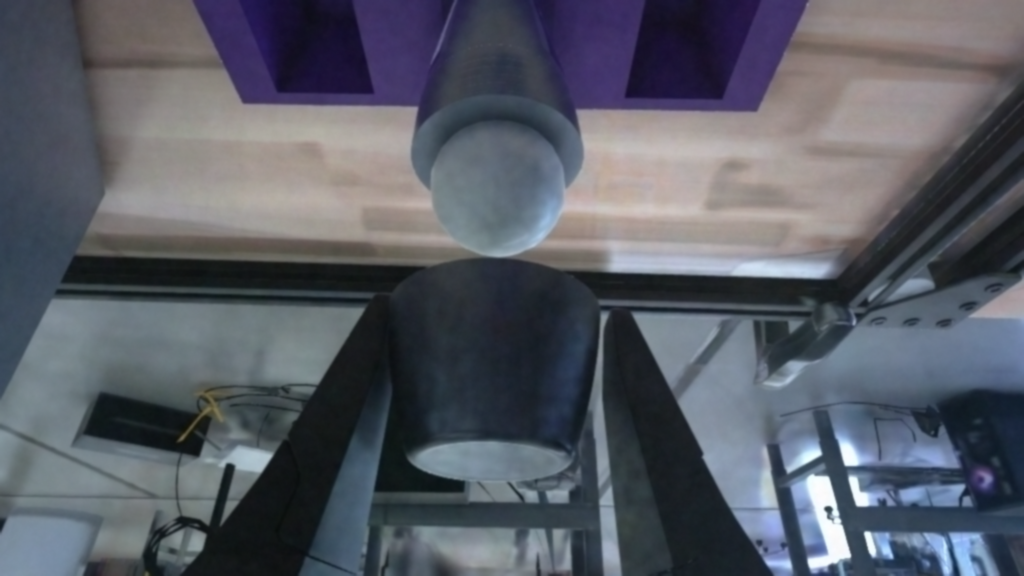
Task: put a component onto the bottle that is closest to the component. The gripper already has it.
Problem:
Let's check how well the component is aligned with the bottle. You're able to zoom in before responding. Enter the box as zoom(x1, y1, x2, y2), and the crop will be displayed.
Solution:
zoom(370, 190, 730, 550)
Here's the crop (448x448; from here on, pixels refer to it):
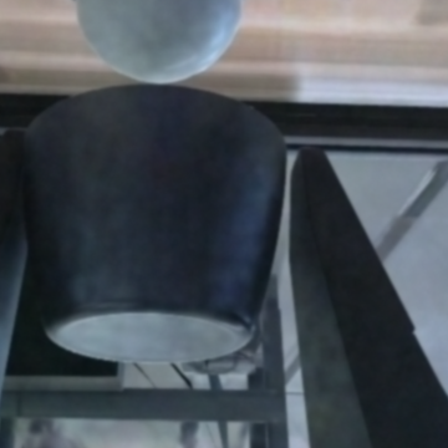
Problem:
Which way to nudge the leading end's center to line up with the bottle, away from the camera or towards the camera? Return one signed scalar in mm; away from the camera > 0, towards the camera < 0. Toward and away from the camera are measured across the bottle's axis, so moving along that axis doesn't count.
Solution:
1.6
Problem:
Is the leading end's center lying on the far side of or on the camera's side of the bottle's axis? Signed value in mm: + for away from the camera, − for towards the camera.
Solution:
-1.6
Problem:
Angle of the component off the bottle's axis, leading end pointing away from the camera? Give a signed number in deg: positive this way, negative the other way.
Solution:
-0.2
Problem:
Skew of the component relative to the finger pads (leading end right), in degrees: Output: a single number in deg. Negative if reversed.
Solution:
0.0
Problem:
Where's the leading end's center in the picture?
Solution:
(155, 157)
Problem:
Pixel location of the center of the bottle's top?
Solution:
(157, 66)
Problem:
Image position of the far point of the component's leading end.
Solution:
(153, 211)
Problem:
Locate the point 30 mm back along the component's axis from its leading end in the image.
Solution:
(147, 332)
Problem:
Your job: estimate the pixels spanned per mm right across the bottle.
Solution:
5.3
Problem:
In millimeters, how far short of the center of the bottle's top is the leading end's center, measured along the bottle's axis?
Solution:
20.6 mm
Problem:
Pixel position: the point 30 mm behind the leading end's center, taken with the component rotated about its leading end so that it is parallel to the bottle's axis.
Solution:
(149, 332)
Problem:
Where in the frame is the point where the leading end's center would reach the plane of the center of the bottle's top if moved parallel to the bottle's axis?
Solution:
(158, 61)
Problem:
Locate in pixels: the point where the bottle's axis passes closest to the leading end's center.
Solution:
(154, 161)
